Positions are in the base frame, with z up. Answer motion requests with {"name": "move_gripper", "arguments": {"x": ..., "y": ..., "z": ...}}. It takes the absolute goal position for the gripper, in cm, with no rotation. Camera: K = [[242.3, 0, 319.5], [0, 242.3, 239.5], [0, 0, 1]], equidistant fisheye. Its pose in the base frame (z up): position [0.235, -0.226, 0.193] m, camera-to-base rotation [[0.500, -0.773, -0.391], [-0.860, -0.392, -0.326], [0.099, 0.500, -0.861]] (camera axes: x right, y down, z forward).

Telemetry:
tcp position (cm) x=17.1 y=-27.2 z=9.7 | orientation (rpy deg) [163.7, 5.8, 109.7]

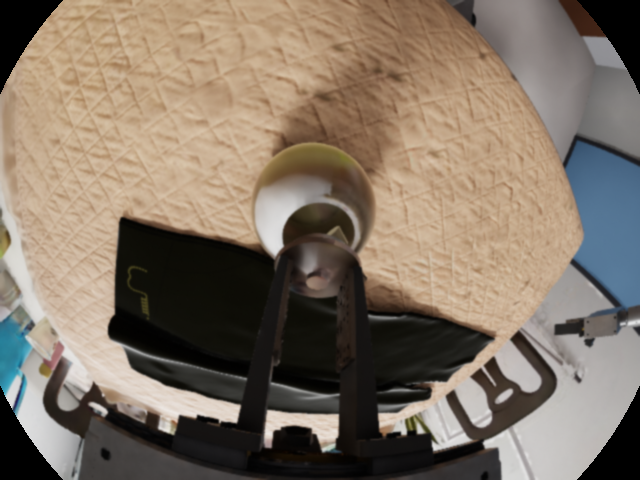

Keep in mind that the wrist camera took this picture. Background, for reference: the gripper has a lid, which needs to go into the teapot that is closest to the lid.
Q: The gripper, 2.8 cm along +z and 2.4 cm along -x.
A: {"name": "move_gripper", "arguments": {"x": 14.7, "y": -27.2, "z": 12.5}}
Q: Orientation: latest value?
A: [163.7, 5.8, 109.7]
